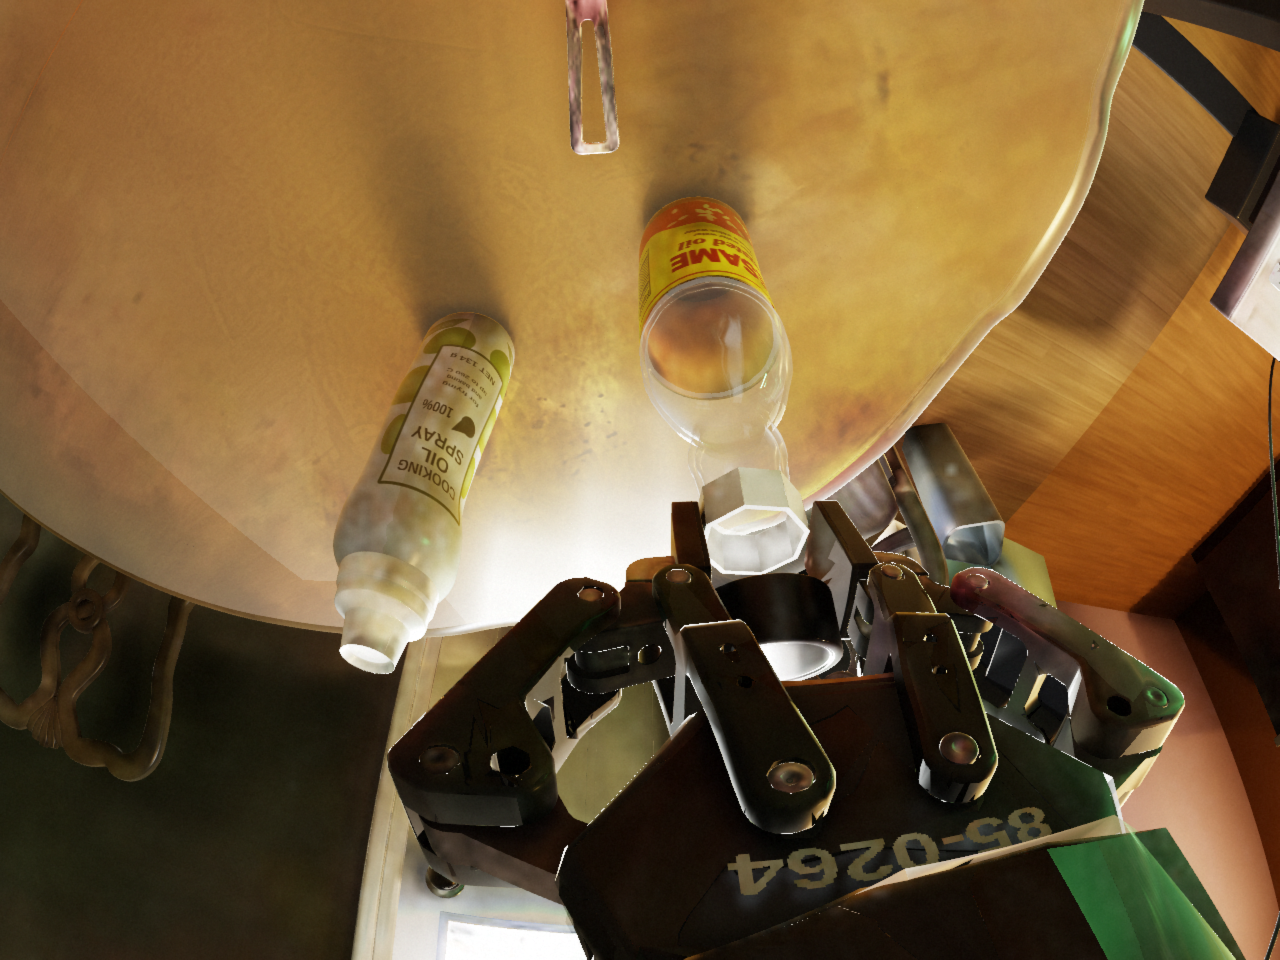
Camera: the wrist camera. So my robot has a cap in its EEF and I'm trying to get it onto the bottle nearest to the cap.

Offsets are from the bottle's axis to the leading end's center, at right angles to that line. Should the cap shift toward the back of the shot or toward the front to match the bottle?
Toward the front
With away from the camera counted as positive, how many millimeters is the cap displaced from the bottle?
3.5 mm
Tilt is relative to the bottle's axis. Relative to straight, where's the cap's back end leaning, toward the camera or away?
It's leaning away from the camera.
